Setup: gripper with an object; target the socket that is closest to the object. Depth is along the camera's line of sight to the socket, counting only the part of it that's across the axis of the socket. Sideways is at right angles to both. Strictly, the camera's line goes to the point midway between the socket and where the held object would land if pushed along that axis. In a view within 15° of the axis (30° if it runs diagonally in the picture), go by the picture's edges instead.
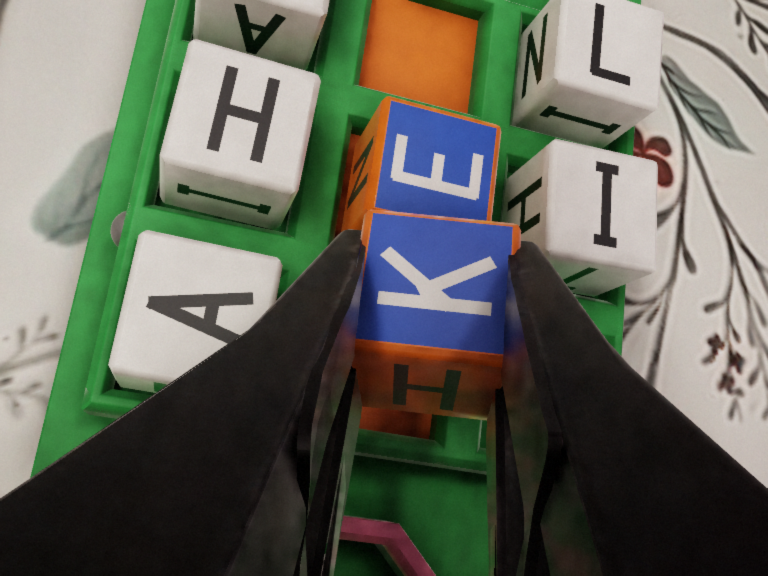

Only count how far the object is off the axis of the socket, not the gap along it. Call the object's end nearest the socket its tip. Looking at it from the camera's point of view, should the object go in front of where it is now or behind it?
front

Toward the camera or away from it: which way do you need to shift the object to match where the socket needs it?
Toward

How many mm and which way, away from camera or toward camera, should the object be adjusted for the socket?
1.8 mm toward the camera.

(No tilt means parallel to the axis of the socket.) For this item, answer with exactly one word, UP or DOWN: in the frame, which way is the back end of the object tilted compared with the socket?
UP

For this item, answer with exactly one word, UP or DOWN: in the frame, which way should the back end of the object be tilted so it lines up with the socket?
DOWN

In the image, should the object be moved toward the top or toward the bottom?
Top

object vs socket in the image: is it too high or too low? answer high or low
low

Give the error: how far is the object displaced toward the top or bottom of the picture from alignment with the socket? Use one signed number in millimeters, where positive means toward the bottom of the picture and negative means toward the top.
+1.0 mm

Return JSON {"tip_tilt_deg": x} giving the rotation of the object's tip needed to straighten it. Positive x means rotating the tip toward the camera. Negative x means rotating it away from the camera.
{"tip_tilt_deg": 7}
